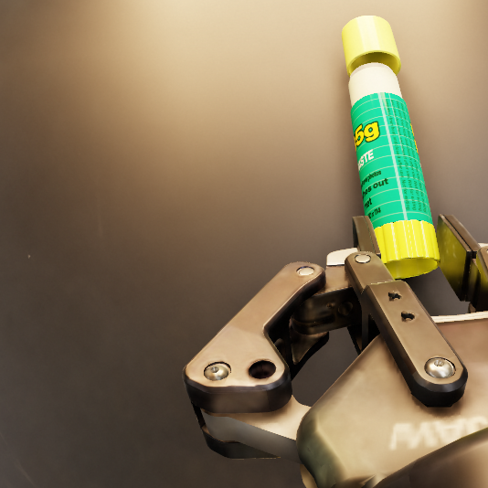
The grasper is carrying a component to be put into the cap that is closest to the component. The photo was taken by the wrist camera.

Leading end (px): (371, 77)
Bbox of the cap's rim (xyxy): [349, 52, 399, 83]

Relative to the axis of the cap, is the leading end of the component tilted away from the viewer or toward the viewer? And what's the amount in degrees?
Away, 4°

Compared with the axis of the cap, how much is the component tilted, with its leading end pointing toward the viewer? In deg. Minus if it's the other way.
-4
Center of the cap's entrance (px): (374, 68)
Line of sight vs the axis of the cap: 50°
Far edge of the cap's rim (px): (377, 83)
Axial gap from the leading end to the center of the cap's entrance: 4 mm
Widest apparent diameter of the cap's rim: 50 px
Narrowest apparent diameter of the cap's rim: 31 px

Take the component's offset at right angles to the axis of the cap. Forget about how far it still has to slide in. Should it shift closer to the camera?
Yes
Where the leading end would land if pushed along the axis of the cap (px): (370, 72)
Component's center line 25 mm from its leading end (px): (378, 111)
